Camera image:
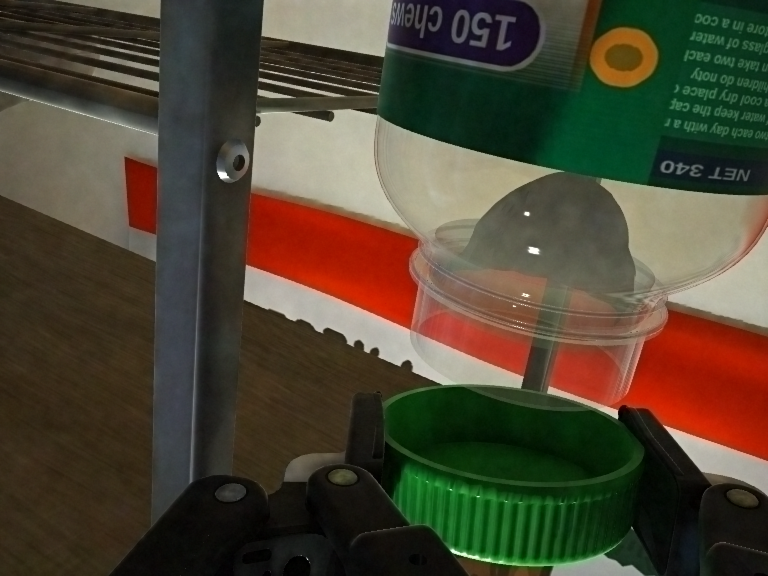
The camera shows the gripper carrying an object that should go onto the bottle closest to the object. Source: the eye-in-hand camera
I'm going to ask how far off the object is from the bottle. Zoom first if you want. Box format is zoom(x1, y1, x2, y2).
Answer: zoom(318, 126, 768, 576)
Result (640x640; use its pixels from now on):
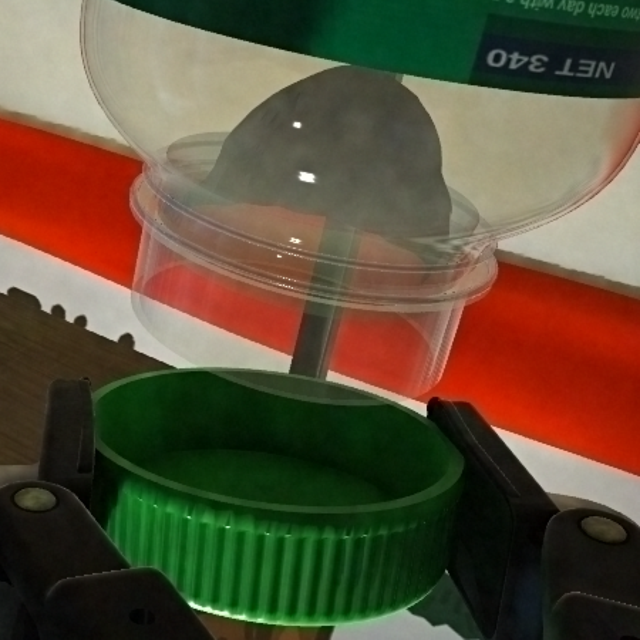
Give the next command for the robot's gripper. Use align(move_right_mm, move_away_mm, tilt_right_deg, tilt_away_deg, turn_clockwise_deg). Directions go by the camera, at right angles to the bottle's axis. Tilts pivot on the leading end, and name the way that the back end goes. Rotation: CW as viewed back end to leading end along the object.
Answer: align(-1.0, 9.4, -8, 10, 0)
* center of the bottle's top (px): (283, 322)
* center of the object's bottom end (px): (265, 426)
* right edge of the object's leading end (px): (465, 455)
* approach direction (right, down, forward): [0.14, -0.92, -0.36]
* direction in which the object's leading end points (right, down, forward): [0.06, -0.98, -0.18]
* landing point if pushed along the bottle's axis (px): (284, 349)
